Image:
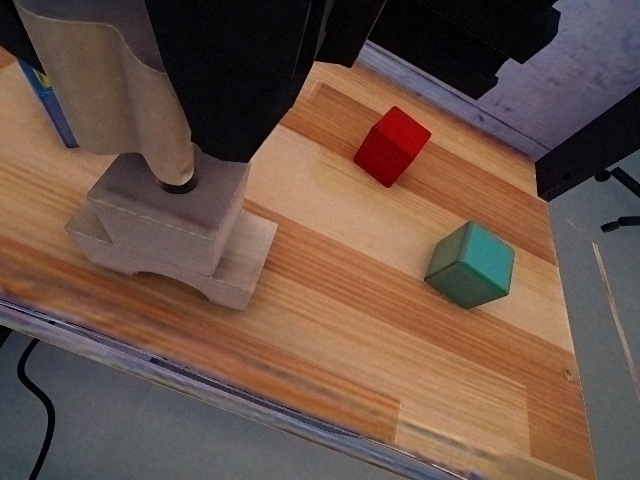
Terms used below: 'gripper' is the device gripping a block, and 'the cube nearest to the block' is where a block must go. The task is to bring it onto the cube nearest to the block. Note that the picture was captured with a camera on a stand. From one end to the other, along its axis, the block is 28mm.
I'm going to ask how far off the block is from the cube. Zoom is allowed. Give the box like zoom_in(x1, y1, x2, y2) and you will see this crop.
zoom_in(0, 0, 390, 390)
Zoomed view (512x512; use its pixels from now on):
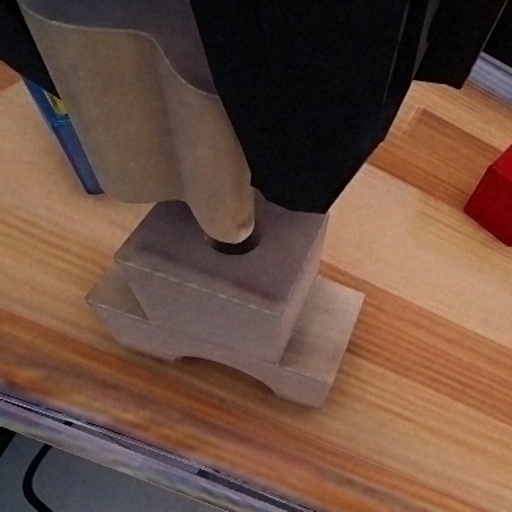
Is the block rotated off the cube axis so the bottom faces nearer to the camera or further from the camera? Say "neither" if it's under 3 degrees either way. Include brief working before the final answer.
Bottom at (204, 174)
20 mm back along its center line: (189, 67)
If it were straight, that would be at (185, 65)
The difference has a component of 1.5 px nearer to the camera
At about 4.81 px/mm, that's 1.5 / 4.81 = 0.3 mm
Its upper end leans asin(0.3 / 20) = 1° that way, so its bottom points further from the camera
So: neither
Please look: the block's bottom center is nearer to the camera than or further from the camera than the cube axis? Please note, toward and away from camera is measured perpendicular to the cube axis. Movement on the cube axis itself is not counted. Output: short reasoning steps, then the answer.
Bottom at (204, 174), cube at (234, 229)
Gap along the axis ≈ 9.7 mm
Pushed straight on, it lands at (210, 210)
Its miss has a component of 19.3 px further from the camera
Scale that way ≈ 4.03 px/mm
Offset = 19.3 / 4.03 = 4.8 mm
So: further
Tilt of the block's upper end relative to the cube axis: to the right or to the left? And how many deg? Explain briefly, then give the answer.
Bottom at (204, 174)
20 mm back along its center line: (189, 67)
If it were straight, that would be at (185, 65)
The difference has a component of 3.3 px to the right
At about 8.4 px/mm, that's 3.3 / 8.4 = 0.4 mm
Its upper end leans asin(0.4 / 20) = 1° that way, so its bottom points to the left
So: right, 1 degree
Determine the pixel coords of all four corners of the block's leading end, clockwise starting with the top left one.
(171, 106), (294, 160), (241, 250), (88, 192)
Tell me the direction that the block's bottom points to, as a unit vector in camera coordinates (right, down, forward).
[-0.35, 0.44, 0.83]
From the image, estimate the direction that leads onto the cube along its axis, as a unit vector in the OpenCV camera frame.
[-0.32, 0.45, 0.83]
